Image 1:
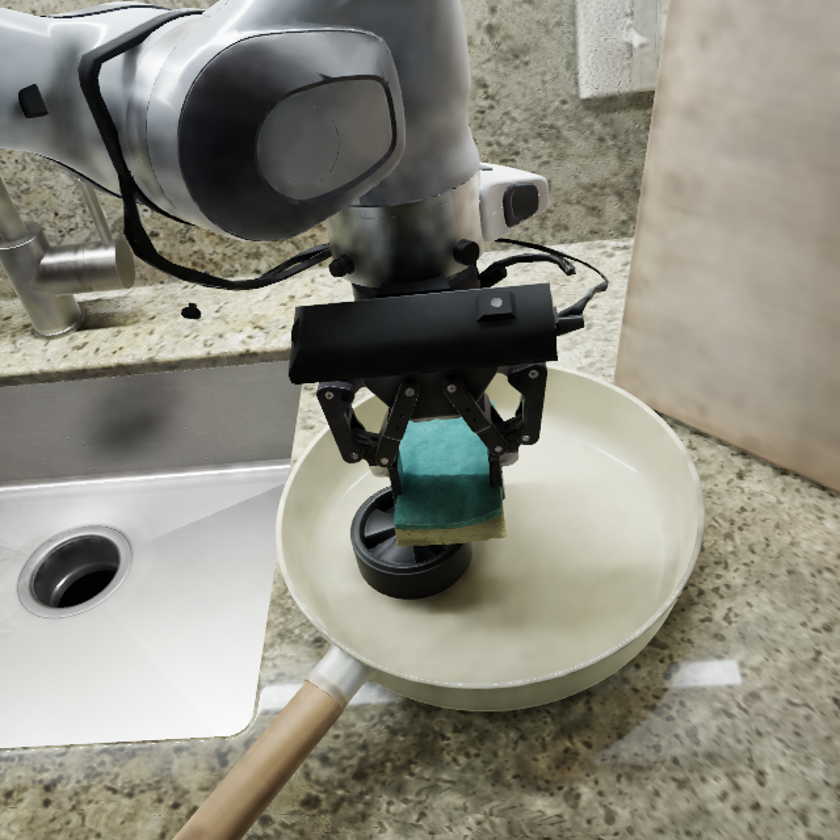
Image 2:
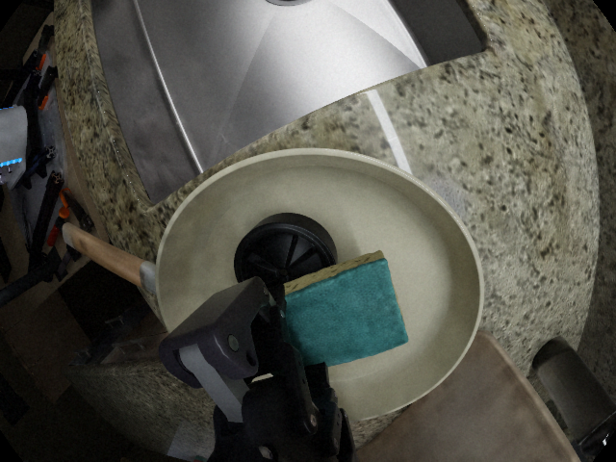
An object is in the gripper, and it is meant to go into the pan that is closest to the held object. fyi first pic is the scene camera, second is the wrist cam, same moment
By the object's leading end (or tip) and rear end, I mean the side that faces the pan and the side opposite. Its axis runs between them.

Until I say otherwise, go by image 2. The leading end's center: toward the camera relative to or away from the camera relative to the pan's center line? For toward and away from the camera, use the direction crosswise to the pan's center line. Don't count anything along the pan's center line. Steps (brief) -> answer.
Image 2: leading end at (318, 316), pan at (310, 340)
Image 1: leading end at (450, 478), pan at (484, 497)
Let g be the gap along the axis, d the offset away from image 2's camera, and s the offset to the right in image 2
s ≈ 3.2 mm
In image 2 it looks -18.7 mm out along the axis: 0.69 g + 0.72 d - 0.01 s = -18.7
In image 1 it looks 15.4 mm out along the axis: 0.66 g - 0.42 d + 0.62 s = 15.4
Solving: g = 2.4 mm, d = -28.2 mm
=> toward

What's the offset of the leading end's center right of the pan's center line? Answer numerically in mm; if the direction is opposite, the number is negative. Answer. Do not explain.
3.2
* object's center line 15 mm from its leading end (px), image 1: (447, 464)
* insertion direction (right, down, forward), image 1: [0.13, 0.72, 0.68]
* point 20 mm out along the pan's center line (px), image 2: (307, 358)
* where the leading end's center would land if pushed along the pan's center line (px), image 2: (318, 314)
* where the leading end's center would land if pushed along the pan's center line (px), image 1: (450, 481)
